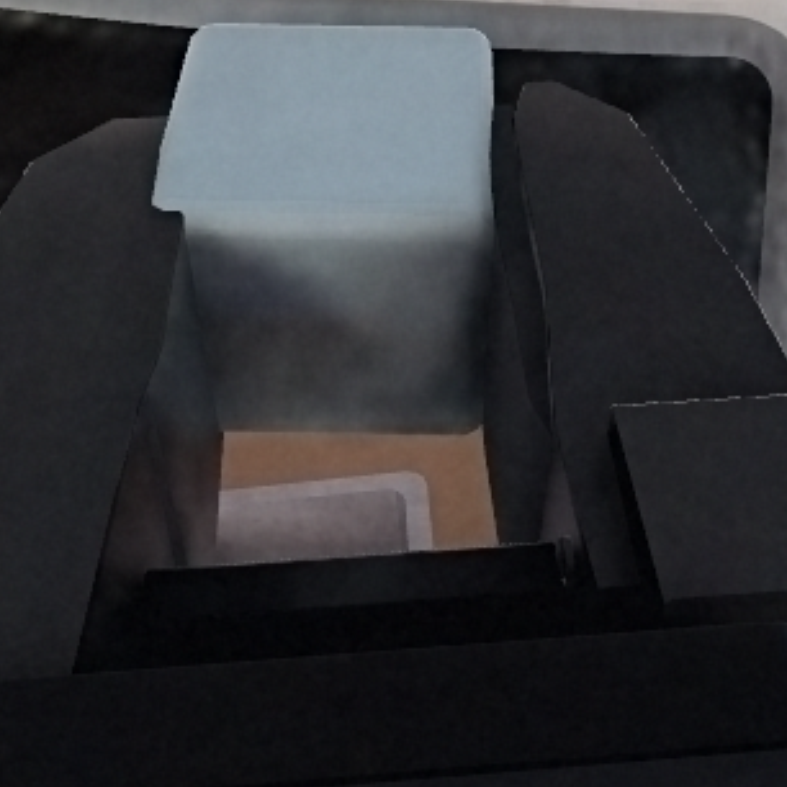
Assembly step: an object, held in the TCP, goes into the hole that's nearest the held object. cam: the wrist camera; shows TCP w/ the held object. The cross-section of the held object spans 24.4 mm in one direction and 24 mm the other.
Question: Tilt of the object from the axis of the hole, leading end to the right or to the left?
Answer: left
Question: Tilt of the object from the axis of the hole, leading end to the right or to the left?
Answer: left
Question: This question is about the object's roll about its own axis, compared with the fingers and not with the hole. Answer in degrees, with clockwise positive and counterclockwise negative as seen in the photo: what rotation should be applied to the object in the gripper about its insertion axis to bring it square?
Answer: -6°
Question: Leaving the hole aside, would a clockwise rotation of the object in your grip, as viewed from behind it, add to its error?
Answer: Yes
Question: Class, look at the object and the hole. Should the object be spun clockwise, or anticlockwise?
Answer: anticlockwise
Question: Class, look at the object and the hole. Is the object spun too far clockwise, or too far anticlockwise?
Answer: clockwise
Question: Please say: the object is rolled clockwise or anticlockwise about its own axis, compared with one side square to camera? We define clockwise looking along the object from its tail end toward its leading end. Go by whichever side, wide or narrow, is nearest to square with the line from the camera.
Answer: clockwise
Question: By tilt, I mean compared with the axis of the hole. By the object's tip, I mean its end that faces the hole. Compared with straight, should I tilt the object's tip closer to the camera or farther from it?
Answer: Closer to the camera.
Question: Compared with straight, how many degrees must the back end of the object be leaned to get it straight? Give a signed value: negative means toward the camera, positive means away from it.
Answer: +12°
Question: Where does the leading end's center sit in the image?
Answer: (343, 331)
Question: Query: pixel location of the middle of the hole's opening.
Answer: (272, 597)
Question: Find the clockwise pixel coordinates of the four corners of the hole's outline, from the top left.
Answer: (150, 513), (404, 487), (419, 697), (113, 730)
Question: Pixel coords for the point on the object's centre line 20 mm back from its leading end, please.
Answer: (332, 154)
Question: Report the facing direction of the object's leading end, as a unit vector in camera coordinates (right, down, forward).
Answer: [0.00, 0.72, 0.69]
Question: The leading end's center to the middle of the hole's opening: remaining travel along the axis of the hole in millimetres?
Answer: 31.4 mm
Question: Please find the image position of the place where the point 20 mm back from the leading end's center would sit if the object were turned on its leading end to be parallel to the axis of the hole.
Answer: (313, 126)
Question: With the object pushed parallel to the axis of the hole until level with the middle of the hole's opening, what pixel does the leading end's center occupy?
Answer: (379, 582)
